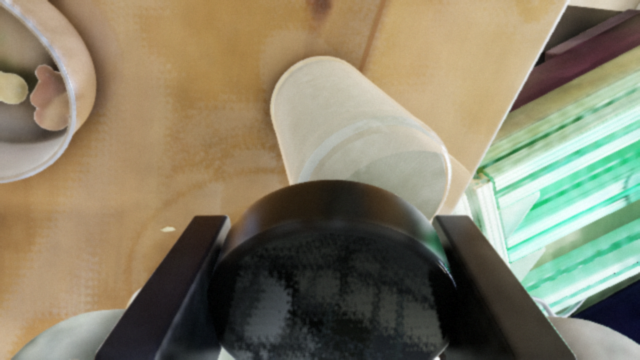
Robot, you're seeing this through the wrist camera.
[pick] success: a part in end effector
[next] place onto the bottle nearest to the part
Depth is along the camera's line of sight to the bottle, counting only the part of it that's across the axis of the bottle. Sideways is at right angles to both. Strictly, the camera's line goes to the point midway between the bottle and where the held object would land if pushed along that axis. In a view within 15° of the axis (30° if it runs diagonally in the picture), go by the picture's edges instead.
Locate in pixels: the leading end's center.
(331, 272)
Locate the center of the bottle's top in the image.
(379, 198)
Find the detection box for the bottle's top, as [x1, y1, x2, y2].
[309, 132, 444, 253]
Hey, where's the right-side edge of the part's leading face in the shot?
(440, 240)
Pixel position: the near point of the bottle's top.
(355, 140)
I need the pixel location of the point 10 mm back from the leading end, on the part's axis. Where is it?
(331, 313)
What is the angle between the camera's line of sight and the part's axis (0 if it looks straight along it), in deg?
45 degrees
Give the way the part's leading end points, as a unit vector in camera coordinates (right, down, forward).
[0.03, -0.51, 0.86]
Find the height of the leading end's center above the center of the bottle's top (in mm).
21.3 mm
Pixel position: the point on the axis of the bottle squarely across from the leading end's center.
(414, 253)
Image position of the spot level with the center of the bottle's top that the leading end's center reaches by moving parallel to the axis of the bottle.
(312, 213)
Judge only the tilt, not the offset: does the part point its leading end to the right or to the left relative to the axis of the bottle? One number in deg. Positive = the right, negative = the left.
13
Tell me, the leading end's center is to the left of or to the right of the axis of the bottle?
Left
